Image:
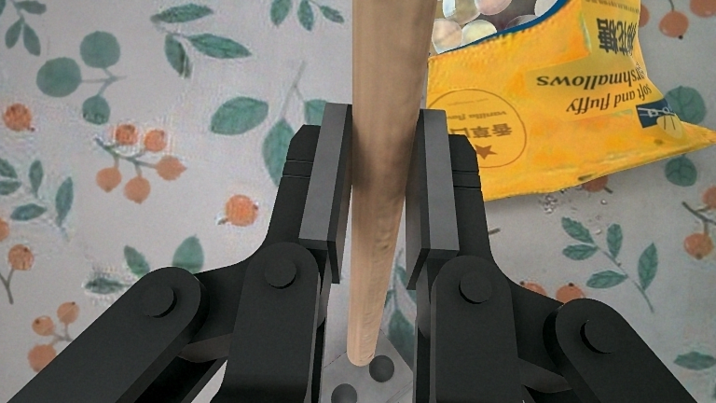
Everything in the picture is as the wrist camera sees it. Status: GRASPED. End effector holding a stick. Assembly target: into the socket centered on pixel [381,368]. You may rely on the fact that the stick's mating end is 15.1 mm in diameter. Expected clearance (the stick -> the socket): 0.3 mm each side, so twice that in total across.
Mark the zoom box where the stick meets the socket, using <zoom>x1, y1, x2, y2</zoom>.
<zoom>310, 293, 420, 403</zoom>
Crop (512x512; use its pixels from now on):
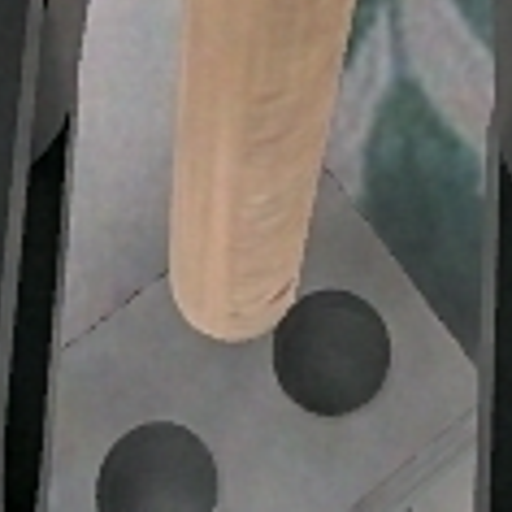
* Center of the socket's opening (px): [331, 351]
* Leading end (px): [234, 276]
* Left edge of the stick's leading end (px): [170, 275]
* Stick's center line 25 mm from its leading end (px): [241, 196]
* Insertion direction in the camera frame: [0.09, 0.60, 0.80]
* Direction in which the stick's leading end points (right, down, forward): [-0.03, 0.65, 0.76]

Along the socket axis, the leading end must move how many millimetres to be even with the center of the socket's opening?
Can't tell exactly from nearly end-on: about 14 to 40 mm. A look from the side would help.
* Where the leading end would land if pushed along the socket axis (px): [254, 341]

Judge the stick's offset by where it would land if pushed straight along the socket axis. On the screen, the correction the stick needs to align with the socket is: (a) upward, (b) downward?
(b) downward

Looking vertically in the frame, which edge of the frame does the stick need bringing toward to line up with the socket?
The bottom edge

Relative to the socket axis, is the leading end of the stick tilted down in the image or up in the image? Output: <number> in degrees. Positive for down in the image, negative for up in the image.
4

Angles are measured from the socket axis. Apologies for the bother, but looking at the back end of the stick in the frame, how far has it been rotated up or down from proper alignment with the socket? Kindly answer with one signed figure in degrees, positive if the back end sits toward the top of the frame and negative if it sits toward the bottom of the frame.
+4°

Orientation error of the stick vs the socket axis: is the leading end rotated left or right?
Left

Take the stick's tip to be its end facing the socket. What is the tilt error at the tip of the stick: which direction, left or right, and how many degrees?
Left, 7°
